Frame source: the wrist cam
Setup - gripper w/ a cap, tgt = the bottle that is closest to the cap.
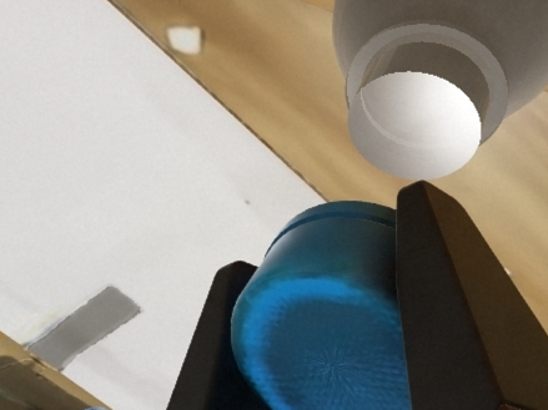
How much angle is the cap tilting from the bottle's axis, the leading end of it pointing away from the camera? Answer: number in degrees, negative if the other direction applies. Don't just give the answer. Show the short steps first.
If it were straight, the cap would be seen about 49° from end-on
It's seen about 41° from end-on
Its tail end leans 49 - 41 = 8° towards the camera, so its leading end points away from the camera
So: 8
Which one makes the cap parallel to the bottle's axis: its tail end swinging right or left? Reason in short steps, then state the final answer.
Leading end at [368, 293]
10 mm back along its center line: [347, 336]
If it were straight, that would be at [354, 346]
The difference has a component of 8.7 px left
At about 7.23 px/mm, that's 8.7 / 7.23 = 1.2 mm
Its tail end leans asin(1.2 / 10) = 7° that way, so its leading end points right
So: Right
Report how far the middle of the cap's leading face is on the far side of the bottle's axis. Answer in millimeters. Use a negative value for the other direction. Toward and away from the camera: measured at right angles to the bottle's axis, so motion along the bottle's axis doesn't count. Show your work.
Leading end at [368, 293], bottle at [412, 128]
Gap along the axis ≈ 47.5 mm
Pushed straight on, it lands at [416, 110]
Its miss has a component of 18.9 px towards the camera
Scale that way ≈ 4.19 px/mm
Offset = 18.9 / 4.19 = 4.5 mm
So: -4.5
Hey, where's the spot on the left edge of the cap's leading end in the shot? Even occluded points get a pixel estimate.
[268, 258]
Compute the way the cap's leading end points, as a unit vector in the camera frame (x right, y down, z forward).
[0.33, -0.49, 0.81]
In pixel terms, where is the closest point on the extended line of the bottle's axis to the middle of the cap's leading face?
[365, 312]
